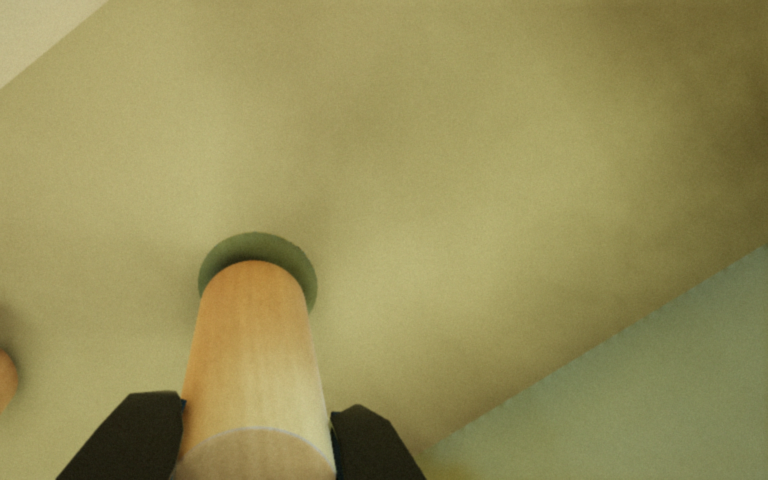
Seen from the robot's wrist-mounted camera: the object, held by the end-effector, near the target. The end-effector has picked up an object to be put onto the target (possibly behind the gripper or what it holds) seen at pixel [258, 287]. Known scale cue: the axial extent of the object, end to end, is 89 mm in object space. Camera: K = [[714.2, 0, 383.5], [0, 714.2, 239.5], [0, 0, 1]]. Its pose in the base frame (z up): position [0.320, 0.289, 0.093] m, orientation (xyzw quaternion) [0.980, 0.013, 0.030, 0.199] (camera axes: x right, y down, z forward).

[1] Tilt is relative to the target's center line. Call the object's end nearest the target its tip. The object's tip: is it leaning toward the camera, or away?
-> away
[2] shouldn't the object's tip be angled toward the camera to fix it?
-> yes
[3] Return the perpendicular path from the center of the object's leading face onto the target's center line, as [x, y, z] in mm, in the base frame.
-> [0.6, 3.6, 0.0]
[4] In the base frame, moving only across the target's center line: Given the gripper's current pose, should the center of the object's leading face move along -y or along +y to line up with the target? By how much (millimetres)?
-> +y, 4 mm
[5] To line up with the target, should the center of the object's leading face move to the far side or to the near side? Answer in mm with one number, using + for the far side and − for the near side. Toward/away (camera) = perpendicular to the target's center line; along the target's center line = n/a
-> -4
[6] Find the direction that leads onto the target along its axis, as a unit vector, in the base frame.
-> [0.00, 0.00, -1.00]
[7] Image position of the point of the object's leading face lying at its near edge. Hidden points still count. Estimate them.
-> [264, 260]
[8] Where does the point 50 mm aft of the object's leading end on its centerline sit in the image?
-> [253, 394]
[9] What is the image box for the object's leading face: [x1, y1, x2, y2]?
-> [200, 259, 305, 357]
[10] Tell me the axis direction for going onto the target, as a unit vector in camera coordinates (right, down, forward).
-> [-0.05, -0.39, 0.92]
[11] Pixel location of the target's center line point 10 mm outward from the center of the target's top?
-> [254, 304]
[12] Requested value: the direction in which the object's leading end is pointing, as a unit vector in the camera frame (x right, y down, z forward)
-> [-0.17, -0.27, 0.95]
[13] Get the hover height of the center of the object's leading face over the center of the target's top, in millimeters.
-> 7 mm
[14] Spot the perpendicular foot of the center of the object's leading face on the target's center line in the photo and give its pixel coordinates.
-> [255, 298]
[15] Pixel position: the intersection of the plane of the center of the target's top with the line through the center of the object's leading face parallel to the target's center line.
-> [256, 298]
